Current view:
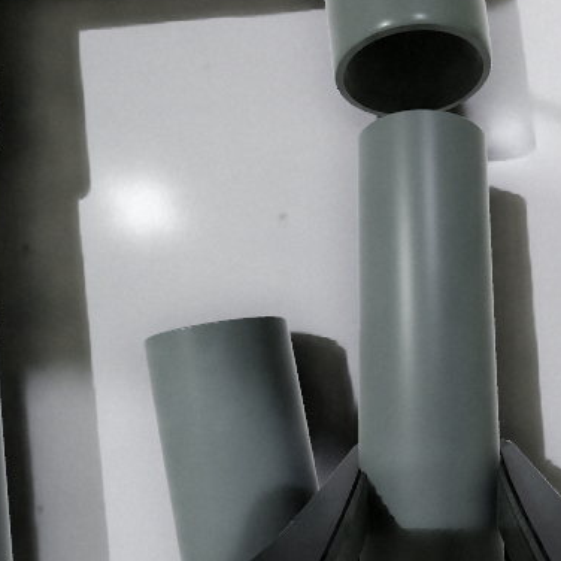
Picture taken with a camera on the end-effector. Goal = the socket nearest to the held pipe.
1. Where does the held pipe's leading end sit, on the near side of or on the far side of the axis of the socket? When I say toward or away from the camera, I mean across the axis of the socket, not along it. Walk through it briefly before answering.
Leading end at (421, 145), socket at (413, 77)
Gap along the axis ≈ 13.6 mm
Pushed straight in, it lands at (414, 82)
Its miss has a component of 4.6 px to the far side
Scale that way ≈ 2.81 px/mm
Offset = 4.6 / 2.81 = 1.6 mm
=> Far side
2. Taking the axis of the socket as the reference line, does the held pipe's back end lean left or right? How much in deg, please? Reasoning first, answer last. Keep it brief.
Leading end at (421, 145)
50 mm back along its center line: (427, 391)
If it were straight, that would be at (450, 389)
The difference has a component of 22.7 px left
At about 5.11 px/mm, that's 22.7 / 5.11 = 4.4 mm
Its back end leans asin(4.4 / 50) = 5° that way, so its leading end points right
=> 5 deg left
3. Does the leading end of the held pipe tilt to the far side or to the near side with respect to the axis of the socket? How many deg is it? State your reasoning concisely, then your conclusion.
If it were straight, the held pipe would be seen about 66° from end-on
It's seen about 62° from end-on
Its back end leans 66 - 62 = 4° to the near side, so its leading end points to the far side
=> 4 deg to the far side
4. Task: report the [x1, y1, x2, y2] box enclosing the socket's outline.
[345, 30, 482, 112]
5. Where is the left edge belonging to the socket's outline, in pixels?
(345, 86)
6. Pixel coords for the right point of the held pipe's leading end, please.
(486, 143)
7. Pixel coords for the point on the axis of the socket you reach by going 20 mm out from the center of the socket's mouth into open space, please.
(425, 172)
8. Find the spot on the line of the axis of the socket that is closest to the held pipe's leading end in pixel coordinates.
(421, 142)
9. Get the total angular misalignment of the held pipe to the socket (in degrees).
7
